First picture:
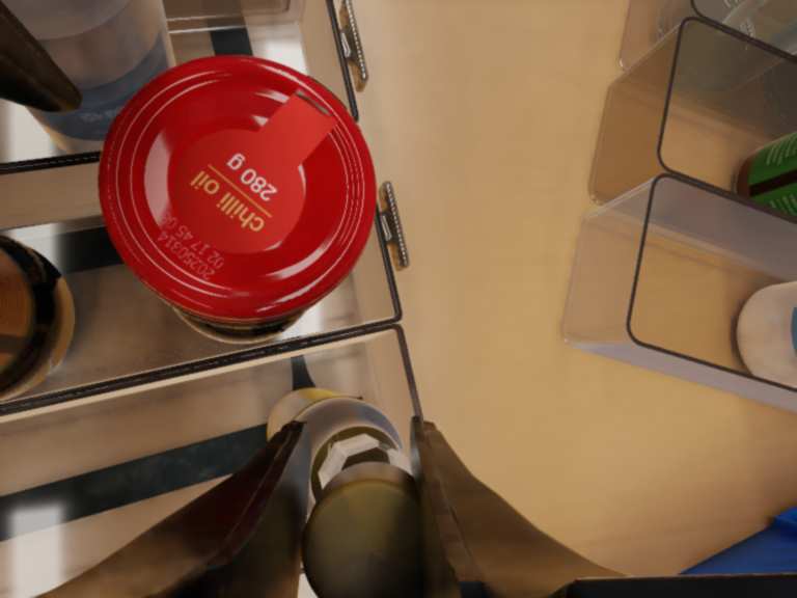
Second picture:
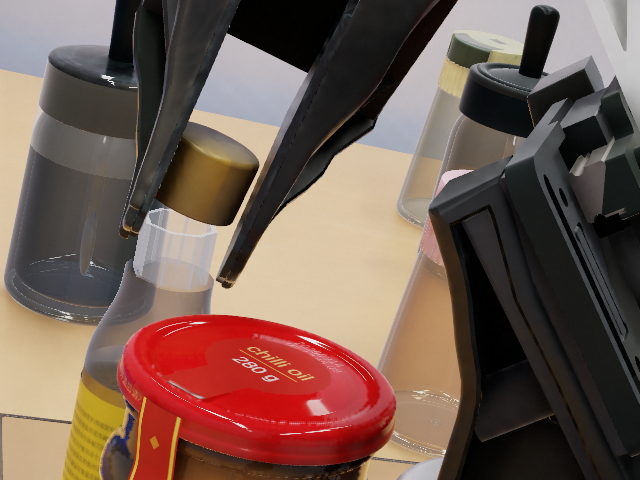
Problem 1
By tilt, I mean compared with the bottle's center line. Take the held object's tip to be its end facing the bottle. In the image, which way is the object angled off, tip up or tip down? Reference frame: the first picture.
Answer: Tip up
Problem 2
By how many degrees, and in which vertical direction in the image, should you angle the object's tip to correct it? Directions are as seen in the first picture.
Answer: 2° down
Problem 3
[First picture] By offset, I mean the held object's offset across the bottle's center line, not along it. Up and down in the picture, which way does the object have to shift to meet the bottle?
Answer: Up
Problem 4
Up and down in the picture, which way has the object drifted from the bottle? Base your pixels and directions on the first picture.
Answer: Down
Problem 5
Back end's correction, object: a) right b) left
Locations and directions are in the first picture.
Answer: a
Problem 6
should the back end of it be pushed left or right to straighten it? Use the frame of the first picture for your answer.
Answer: right
